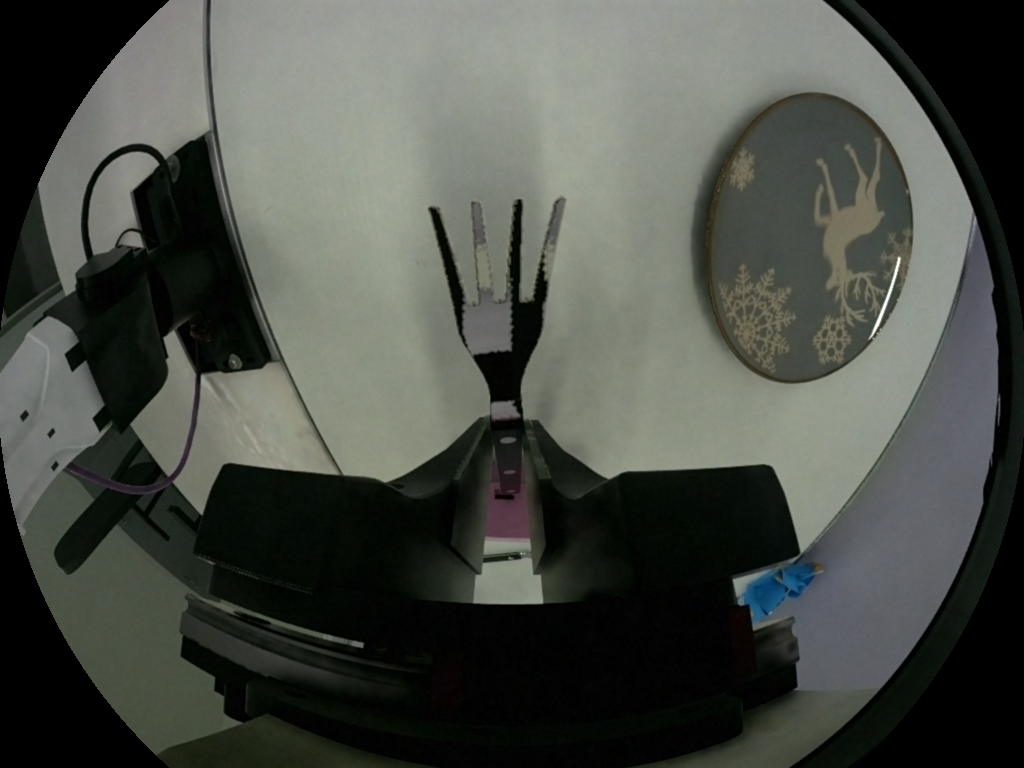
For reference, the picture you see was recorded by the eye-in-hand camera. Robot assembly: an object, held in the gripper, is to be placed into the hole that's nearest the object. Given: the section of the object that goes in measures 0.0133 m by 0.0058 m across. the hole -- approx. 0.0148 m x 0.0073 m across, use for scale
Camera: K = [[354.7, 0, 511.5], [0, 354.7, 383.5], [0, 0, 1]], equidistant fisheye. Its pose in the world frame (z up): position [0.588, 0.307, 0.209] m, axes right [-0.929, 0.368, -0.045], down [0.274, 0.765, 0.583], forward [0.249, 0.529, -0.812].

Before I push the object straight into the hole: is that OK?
Not yet. Turn the object 7° clockwise, as seen from its back end. Move the object 4.7 mm to the left. Then guide it straight in.
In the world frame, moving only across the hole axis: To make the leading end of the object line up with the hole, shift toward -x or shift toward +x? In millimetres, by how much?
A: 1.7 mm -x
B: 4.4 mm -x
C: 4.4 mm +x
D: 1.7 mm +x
C
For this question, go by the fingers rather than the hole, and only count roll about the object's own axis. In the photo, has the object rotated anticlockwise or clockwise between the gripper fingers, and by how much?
It has rotated 5° anticlockwise between the fingers.
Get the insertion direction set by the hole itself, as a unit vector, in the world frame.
[0.35, 0.84, -0.41]
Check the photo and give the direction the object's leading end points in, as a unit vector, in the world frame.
[0.35, 0.84, -0.41]
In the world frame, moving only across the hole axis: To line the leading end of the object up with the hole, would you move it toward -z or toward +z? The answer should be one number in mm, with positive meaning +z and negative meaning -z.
0.3
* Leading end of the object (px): [510, 491]
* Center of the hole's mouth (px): [503, 494]
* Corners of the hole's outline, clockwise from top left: [493, 489], [514, 489], [514, 499], [493, 498]
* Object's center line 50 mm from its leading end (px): [509, 471]
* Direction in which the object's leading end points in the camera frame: [0.01, 0.50, 0.86]
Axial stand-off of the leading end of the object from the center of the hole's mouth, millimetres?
Unclear when looking along the axis: probably 0 to 17 mm. A look from the side would settle it.
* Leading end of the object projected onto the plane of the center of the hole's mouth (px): [510, 494]
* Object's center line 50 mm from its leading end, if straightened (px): [510, 471]
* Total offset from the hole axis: 4.8 mm
